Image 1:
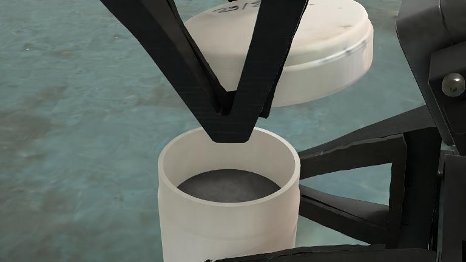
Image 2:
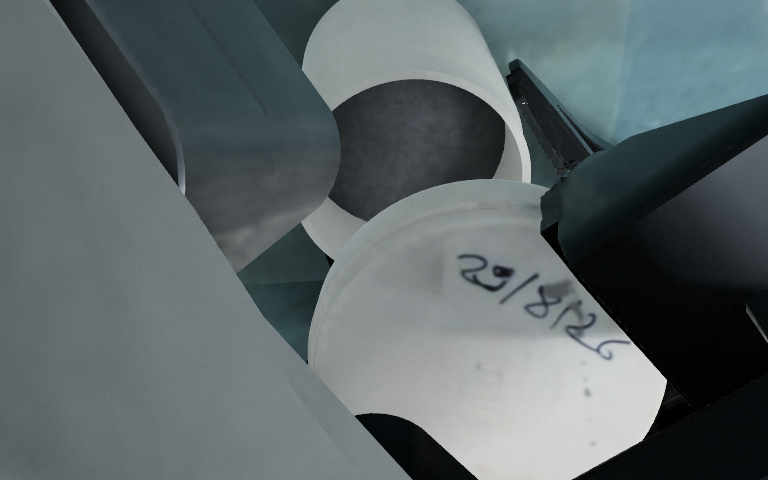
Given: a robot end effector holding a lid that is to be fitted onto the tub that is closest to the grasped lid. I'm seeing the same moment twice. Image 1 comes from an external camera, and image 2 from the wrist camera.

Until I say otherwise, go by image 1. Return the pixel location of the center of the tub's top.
(229, 160)
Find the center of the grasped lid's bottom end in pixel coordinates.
(274, 65)
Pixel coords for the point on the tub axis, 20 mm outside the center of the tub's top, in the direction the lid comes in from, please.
(229, 113)
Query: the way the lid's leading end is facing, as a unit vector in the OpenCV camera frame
[0.13, 0.86, 0.49]
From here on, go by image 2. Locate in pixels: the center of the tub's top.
(411, 184)
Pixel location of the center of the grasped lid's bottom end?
(483, 333)
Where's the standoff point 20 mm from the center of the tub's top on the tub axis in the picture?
(418, 232)
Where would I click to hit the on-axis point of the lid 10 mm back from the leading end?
(486, 363)
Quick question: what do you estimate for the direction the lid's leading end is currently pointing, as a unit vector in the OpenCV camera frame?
[0.06, -0.43, 0.90]
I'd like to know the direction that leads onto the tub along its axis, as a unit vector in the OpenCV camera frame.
[-0.04, -0.54, 0.84]
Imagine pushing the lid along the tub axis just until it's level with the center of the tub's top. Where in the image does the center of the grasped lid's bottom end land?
(457, 222)
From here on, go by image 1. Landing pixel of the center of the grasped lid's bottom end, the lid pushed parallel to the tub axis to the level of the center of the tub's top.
(268, 163)
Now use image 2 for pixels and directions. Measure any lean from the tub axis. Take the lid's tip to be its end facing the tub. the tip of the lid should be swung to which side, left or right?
left
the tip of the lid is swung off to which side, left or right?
right
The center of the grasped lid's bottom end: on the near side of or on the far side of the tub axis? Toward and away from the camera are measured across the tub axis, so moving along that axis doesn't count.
Far side
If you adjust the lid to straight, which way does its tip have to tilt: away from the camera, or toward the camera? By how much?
Toward the camera, 8 degrees
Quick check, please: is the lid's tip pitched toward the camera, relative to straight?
No
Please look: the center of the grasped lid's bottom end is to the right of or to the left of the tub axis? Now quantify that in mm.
8.6 mm right
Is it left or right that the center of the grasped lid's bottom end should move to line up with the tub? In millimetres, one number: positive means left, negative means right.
8.6
